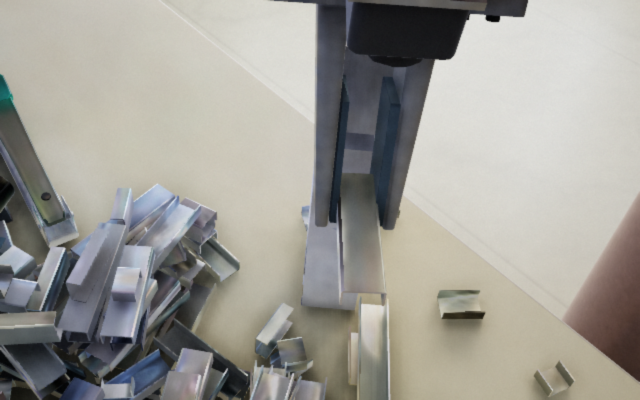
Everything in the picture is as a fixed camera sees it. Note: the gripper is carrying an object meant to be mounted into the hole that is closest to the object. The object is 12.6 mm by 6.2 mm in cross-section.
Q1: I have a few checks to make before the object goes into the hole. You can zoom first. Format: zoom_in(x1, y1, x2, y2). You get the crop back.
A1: zoom_in(210, 60, 430, 280)
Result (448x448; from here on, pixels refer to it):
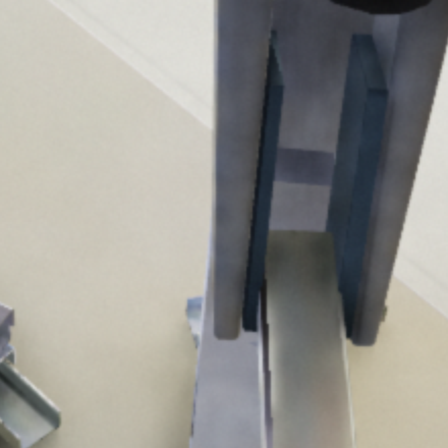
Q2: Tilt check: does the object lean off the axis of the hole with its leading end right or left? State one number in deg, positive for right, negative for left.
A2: -4
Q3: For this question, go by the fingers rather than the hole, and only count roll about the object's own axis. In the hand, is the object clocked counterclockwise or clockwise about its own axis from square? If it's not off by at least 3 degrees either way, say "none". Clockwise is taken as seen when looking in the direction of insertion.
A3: none
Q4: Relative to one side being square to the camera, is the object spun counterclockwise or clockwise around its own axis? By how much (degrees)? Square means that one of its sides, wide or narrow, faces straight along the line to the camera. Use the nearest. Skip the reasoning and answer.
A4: clockwise, 9 degrees
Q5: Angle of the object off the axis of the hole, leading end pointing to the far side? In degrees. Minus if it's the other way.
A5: +3
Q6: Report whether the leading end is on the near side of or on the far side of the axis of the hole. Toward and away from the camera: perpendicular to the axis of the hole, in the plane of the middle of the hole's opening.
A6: near side
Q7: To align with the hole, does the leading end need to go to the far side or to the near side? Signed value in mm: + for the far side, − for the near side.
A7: +3.8
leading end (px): [295, 244]
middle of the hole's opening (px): [296, 166]
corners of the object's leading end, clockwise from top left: [257, 228], [336, 232], [331, 260], [254, 257]
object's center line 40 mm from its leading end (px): [308, 437]
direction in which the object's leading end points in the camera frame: [-0.01, -0.70, 0.72]
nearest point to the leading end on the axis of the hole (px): [293, 261]
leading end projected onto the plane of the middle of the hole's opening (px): [297, 149]
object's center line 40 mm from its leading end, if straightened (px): [290, 446]
